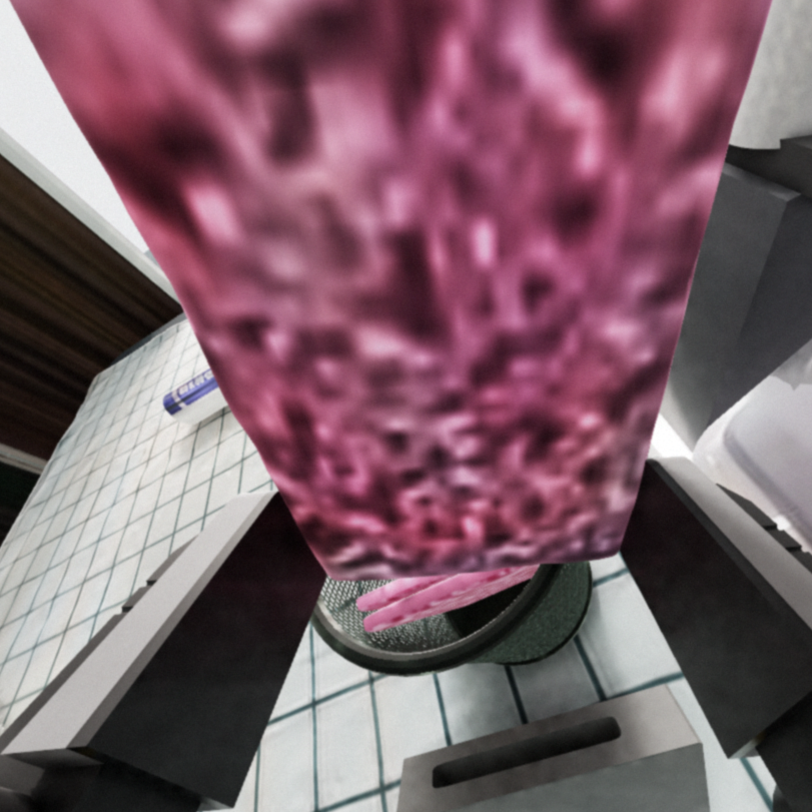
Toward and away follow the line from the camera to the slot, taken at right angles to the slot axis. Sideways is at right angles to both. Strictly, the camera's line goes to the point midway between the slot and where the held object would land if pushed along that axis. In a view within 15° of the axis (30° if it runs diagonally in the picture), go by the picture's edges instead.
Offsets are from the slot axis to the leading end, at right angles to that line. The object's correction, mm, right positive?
-10.4 mm
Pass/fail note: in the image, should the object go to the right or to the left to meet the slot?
To the left
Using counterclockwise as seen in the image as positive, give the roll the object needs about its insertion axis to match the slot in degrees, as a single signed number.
3
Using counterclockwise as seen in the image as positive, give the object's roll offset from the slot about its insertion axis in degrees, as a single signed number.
-3
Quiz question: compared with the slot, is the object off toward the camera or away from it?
Toward it
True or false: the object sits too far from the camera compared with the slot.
False
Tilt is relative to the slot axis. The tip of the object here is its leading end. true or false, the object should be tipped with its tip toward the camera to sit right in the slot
true
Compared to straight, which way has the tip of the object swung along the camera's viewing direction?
Away from the camera
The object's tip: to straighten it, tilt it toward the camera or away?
Toward, by 16°.
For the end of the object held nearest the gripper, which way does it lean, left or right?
right
